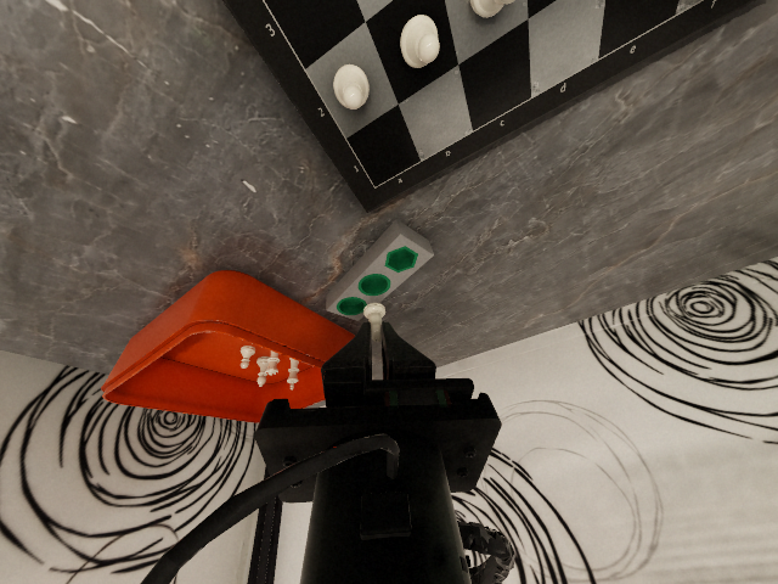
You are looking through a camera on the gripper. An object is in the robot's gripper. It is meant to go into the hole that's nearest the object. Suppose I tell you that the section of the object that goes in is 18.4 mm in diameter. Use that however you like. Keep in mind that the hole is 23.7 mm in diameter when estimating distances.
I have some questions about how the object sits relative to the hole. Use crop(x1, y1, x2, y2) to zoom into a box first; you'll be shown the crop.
crop(320, 250, 450, 380)
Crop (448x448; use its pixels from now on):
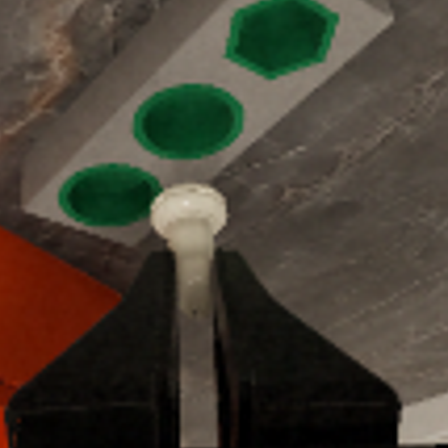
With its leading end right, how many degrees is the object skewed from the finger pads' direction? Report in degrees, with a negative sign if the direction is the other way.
-3
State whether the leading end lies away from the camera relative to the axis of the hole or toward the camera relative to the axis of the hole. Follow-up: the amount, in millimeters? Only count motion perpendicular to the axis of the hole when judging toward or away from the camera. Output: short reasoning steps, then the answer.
Leading end at (188, 203), hole at (188, 123)
Gap along the axis ≈ 21.5 mm
Pushed straight in, it lands at (180, 137)
Its miss has a component of 12.9 px away from the camera
Scale that way ≈ 2.53 px/mm
Offset = 12.9 / 2.53 = 5.1 mm
Answer: 5.1 mm away
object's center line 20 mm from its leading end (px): (194, 272)
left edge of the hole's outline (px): (143, 129)
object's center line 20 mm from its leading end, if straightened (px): (196, 271)
